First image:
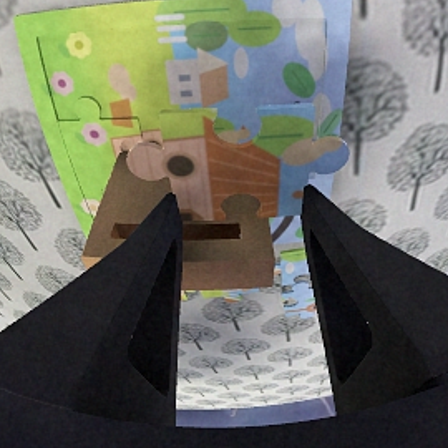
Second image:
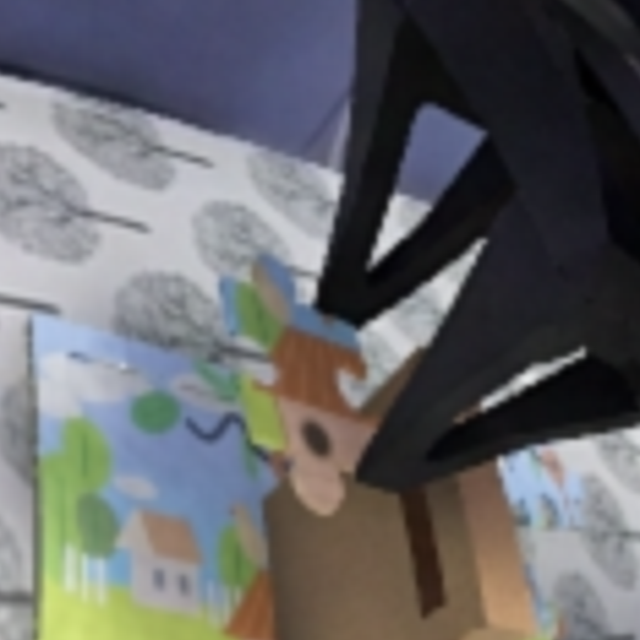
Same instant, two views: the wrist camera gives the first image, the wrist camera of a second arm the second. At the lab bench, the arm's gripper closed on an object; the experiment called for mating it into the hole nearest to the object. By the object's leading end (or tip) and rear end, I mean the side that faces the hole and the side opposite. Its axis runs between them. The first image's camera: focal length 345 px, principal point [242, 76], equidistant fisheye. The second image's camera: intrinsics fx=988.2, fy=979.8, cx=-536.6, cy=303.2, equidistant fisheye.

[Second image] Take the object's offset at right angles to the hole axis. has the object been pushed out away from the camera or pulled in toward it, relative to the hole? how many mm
pushed out away from the camera, 14.5 mm

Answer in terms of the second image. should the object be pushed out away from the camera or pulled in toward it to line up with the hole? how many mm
pulled in toward the camera, 14.5 mm

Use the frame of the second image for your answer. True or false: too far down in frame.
False

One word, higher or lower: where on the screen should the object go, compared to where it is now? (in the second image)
lower
